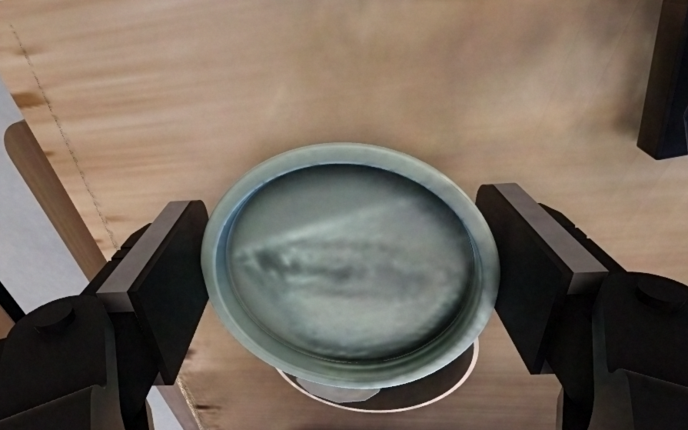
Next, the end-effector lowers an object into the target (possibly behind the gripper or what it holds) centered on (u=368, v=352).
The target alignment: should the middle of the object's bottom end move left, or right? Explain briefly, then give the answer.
Leading end at (345, 269), target at (368, 352)
Gap along the axis ≈ 3.4 mm
Pushed straight in, it lands at (346, 261)
Its miss has a component of 26.1 px left
Scale that way ≈ 3.69 px/mm
Offset = 26.1 / 3.69 = 7.1 mm
=> right
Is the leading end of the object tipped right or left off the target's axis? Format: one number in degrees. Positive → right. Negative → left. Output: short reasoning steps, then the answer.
Leading end at (345, 269)
10 mm back along its center line: (342, 295)
If it were straight, that would be at (342, 298)
The difference has a component of 0.5 px left
At about 4.54 px/mm, that's 0.5 / 4.54 = 0.1 mm
Its back end leans asin(0.1 / 10) = 1° that way, so its leading end points right
=> +1
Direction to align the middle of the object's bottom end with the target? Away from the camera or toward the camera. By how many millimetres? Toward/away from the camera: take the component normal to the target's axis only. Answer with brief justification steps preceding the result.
Leading end at (345, 269), target at (368, 352)
Gap along the axis ≈ 3.4 mm
Pushed straight in, it lands at (346, 261)
Its miss has a component of 88.5 px toward the camera
Scale that way ≈ 2.64 px/mm
Offset = 88.5 / 2.64 = 33.5 mm
=> away, 33.5 mm
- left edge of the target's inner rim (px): (268, 344)
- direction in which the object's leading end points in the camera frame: [0.13, -0.52, 0.84]
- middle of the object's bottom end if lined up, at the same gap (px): (367, 361)
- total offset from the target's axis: 34.2 mm
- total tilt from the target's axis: 4°
